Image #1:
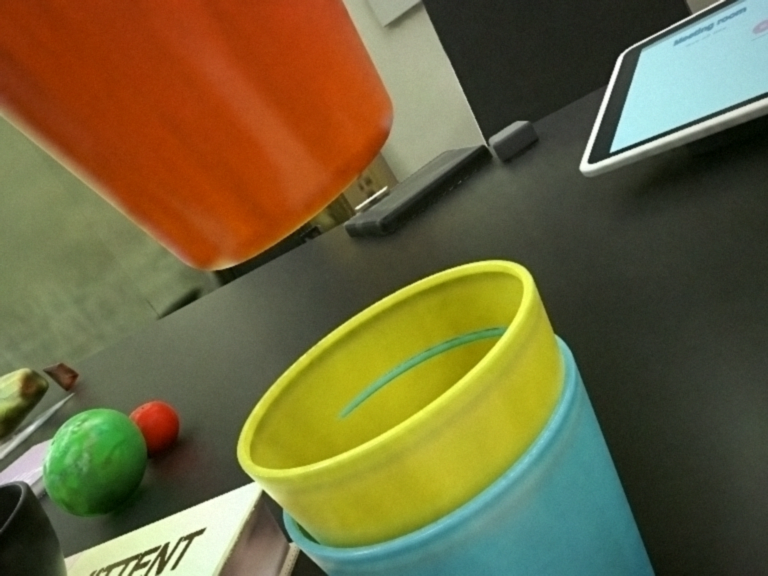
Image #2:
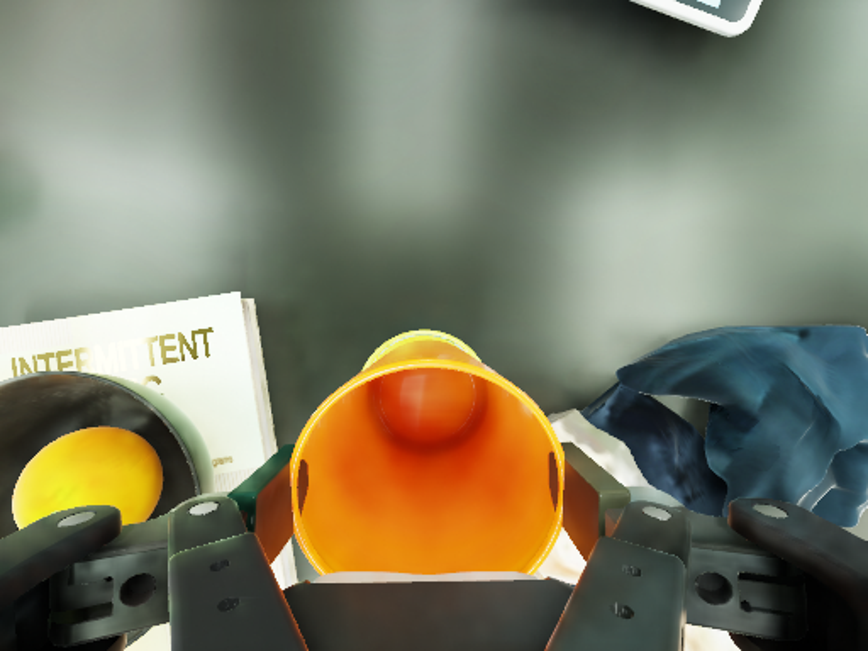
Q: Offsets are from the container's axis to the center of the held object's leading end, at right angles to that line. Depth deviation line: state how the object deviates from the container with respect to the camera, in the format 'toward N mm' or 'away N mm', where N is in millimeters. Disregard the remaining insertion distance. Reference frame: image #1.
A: away 6 mm
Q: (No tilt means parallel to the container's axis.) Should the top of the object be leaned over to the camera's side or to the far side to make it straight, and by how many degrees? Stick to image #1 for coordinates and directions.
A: To the far side, 8 degrees.
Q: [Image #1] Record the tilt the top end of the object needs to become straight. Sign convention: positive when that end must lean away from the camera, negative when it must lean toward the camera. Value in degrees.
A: 8°
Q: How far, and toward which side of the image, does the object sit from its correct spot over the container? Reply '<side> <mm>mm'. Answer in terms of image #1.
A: right 5mm
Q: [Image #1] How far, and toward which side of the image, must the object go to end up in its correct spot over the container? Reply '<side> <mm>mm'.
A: left 5mm
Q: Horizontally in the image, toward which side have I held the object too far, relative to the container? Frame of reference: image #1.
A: The right.
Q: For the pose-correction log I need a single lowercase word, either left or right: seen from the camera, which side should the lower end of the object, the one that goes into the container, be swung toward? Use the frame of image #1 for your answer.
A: left
